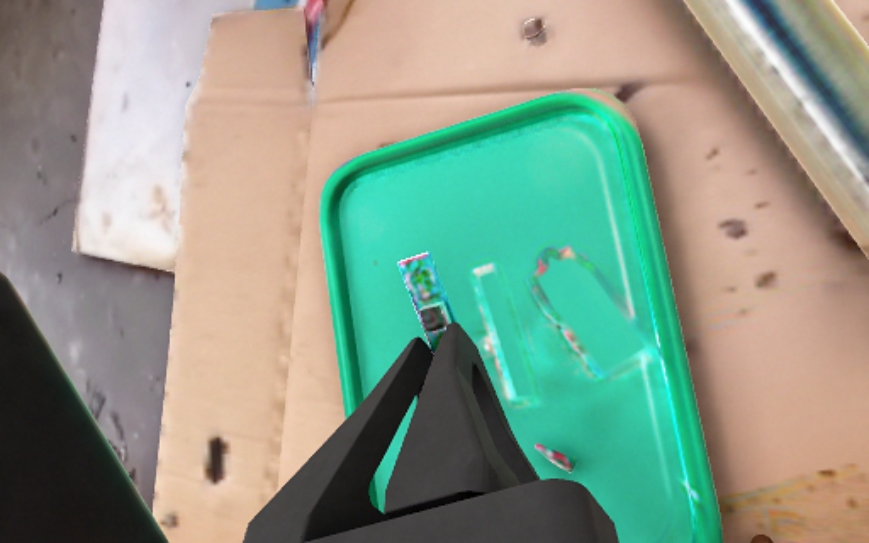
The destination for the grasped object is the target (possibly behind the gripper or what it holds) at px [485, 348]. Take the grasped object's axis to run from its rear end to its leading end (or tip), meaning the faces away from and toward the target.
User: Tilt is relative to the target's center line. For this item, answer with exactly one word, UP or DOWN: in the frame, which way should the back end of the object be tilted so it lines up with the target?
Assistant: UP
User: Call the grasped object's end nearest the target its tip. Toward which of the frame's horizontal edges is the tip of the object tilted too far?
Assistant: Toward the top edge
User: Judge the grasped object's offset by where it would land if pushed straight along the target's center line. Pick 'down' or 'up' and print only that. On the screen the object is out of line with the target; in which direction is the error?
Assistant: up
